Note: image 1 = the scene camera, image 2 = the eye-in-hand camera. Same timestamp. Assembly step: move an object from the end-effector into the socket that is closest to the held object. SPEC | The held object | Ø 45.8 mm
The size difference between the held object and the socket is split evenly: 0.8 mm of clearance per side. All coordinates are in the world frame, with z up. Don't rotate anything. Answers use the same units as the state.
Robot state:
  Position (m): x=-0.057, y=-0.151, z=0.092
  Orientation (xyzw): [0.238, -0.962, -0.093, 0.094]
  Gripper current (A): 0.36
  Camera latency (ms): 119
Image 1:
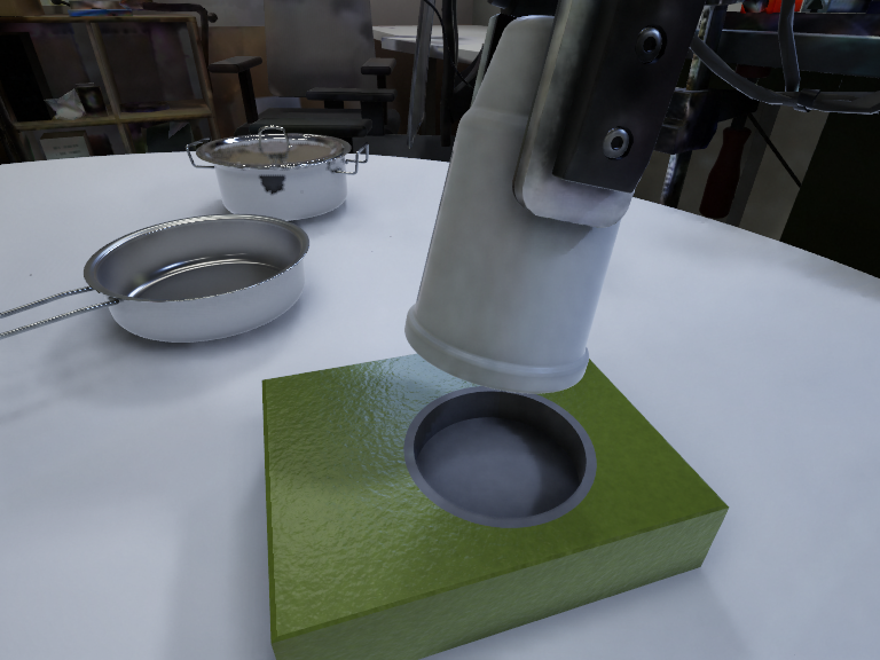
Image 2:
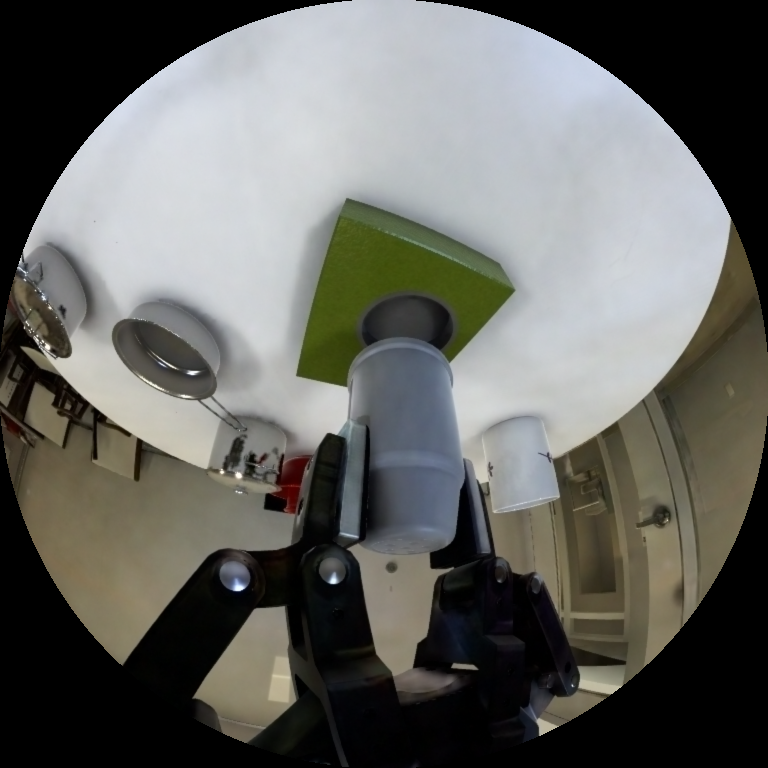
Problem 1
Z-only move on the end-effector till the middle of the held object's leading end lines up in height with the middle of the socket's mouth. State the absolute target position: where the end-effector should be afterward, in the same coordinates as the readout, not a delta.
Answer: x=-0.057, y=-0.151, z=0.062

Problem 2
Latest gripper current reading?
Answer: 0.36 A
